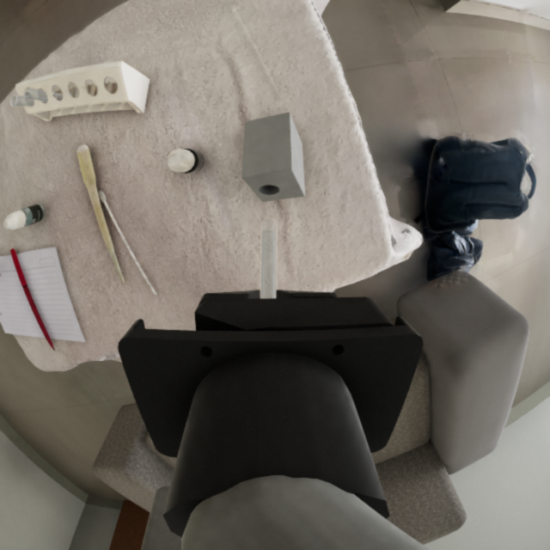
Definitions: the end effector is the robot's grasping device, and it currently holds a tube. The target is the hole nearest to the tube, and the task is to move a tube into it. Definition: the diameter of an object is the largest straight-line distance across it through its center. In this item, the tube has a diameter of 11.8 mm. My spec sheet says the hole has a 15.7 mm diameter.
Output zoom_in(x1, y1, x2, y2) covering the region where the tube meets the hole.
zoom_in(180, 160, 300, 280)
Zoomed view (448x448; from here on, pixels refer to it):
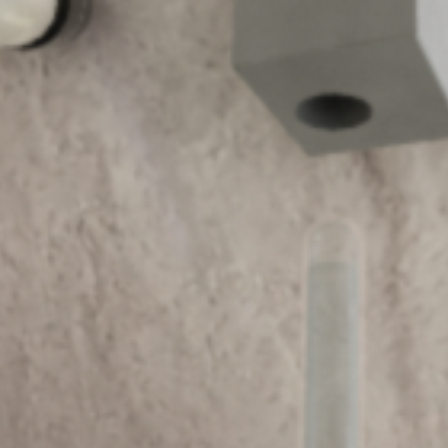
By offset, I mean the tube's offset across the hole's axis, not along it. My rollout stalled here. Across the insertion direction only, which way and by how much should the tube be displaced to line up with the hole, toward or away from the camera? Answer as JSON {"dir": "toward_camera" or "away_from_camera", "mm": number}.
{"dir": "away_from_camera", "mm": 2.1}
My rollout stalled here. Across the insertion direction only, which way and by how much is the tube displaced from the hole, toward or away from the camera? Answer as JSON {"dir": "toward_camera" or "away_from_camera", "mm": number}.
{"dir": "toward_camera", "mm": 2.1}
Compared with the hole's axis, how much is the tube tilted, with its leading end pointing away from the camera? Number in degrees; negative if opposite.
3
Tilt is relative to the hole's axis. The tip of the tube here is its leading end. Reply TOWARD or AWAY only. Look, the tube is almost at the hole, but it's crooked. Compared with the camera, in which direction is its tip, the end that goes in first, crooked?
AWAY
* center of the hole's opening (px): [333, 112]
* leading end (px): [334, 218]
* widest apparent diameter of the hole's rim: 77 px
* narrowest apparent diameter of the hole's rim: 36 px
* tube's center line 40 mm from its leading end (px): [331, 419]
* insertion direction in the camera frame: [0.00, -0.98, 0.19]
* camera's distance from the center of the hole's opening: 21.4 cm
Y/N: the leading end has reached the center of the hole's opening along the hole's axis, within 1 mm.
no
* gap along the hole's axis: 24.5 mm
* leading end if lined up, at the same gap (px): [333, 222]
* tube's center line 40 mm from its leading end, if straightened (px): [333, 422]
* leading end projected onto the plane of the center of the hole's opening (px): [334, 107]
